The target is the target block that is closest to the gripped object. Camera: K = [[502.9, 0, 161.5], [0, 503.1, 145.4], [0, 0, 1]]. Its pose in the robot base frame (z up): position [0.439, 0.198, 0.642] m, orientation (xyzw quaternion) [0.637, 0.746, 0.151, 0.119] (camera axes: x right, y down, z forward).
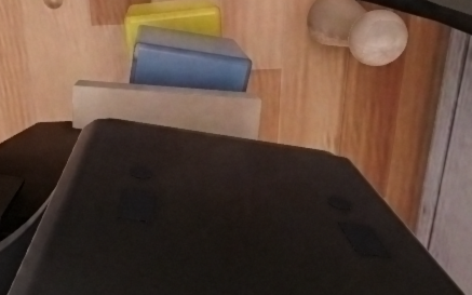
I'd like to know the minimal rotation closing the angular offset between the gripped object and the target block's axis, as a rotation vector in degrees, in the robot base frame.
[0, 7, 0]
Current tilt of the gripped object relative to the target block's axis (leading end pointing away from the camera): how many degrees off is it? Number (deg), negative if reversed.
7
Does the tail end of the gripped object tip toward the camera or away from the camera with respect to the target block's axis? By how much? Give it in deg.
Toward, 7°
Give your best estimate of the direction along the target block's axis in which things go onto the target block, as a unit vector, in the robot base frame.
[0.00, 0.00, -1.00]
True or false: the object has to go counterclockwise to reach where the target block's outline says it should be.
False.
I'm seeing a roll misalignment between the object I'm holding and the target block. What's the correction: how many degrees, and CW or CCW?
6° CW
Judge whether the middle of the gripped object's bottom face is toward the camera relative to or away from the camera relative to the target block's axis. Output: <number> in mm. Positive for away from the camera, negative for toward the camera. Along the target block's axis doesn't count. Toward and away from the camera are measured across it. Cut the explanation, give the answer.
-1
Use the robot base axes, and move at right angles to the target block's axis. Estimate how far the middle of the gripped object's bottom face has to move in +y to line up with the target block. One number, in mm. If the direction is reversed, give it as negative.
3
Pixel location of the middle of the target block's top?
[174, 164]
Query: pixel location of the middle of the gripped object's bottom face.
[162, 171]
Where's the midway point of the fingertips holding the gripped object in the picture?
[164, 181]
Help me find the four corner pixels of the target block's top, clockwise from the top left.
[134, 41], [255, 60], [207, 266], [104, 253]
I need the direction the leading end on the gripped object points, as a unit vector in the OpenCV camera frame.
[-0.03, -0.26, 0.96]
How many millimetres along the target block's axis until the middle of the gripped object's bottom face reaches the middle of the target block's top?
5 mm
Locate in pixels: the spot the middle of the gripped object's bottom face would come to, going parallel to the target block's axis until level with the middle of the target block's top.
[162, 163]
